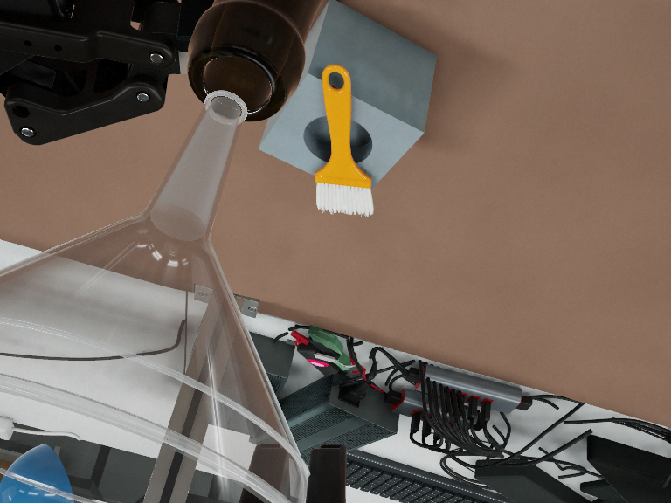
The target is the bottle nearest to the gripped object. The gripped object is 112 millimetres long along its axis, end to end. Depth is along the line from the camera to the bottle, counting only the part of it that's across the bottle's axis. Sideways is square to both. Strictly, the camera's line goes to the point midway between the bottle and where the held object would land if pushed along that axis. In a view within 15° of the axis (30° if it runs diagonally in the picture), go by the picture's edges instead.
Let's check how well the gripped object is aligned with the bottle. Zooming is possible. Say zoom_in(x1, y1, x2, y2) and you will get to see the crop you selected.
zoom_in(160, 0, 380, 220)
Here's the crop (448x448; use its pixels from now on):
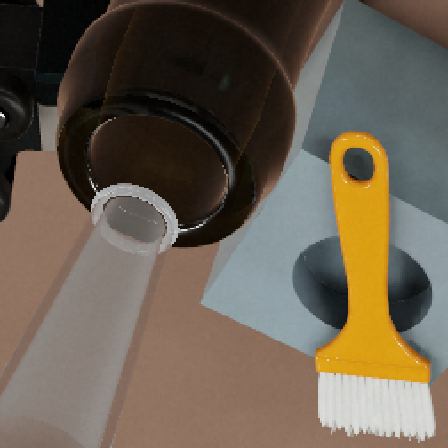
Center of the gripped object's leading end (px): [136, 216]
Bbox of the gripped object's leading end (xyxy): [93, 180, 180, 249]
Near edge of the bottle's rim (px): [174, 125]
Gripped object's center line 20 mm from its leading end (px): [92, 319]
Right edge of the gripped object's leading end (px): [178, 234]
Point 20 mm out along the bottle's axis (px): [116, 279]
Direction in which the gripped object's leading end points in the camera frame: [0.20, -0.79, 0.58]
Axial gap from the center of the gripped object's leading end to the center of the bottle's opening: 5.5 mm
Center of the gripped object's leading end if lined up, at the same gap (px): [145, 202]
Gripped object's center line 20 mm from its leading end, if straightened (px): [96, 323]
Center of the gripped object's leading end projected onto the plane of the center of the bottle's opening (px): [147, 188]
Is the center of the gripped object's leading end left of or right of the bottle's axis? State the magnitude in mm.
Left, 0.4 mm
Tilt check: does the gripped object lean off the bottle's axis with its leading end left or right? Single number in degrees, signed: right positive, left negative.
1.7
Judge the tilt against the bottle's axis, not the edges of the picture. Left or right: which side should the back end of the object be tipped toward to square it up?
Right
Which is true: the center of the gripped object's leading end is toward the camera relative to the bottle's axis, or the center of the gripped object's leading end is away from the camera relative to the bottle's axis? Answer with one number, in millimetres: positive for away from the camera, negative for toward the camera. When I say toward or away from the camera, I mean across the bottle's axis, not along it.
3.1
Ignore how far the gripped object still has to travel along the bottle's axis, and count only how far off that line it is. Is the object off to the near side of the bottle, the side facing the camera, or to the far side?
far
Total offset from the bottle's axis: 3.1 mm
